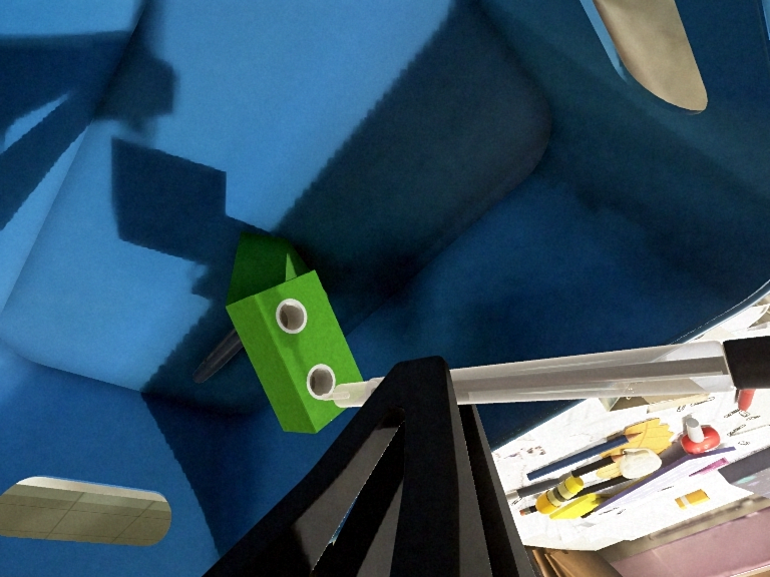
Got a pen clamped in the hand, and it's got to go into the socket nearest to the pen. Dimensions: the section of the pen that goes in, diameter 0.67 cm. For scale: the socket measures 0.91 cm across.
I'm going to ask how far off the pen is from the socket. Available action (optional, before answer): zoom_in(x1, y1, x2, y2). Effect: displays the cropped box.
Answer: zoom_in(270, 320, 380, 430)
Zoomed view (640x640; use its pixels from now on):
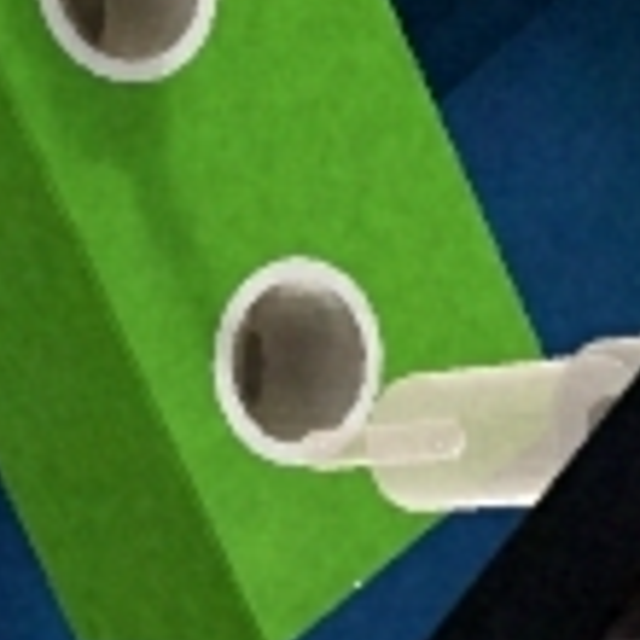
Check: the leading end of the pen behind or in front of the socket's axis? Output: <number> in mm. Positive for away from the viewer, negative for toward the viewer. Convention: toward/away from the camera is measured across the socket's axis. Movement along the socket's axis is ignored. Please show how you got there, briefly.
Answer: Leading end at (306, 450), socket at (300, 360)
Gap along the axis ≈ 2.9 mm
Pushed straight in, it lands at (275, 451)
Its miss has a component of 26.2 px toward the viewer
Scale that way ≈ 14.92 px/mm
Offset = 26.2 / 14.92 = 1.8 mm
Final answer: -1.8
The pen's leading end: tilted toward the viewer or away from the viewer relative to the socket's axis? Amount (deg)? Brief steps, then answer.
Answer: If it were straight, the pen would be seen about 35° from end-on
It's seen about 40° from end-on
Its tail end leans 40 - 35 = 5° away from the viewer, so its leading end points toward the viewer
Final answer: toward, 5°
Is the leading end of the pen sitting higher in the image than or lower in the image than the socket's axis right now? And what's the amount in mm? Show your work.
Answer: Leading end at (306, 450), socket at (300, 360)
Gap along the axis ≈ 2.9 mm
Pushed straight in, it lands at (275, 451)
Its miss has a component of 90.0 px toward the bottom of the picture
Scale that way ≈ 18.5 px/mm
Offset = 90.0 / 18.5 = 4.9 mm
Final answer: lower, 4.9 mm
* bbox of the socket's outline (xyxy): [231, 278, 365, 443]
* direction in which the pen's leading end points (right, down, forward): [-0.75, 0.23, 0.62]
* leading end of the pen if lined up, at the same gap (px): (330, 357)
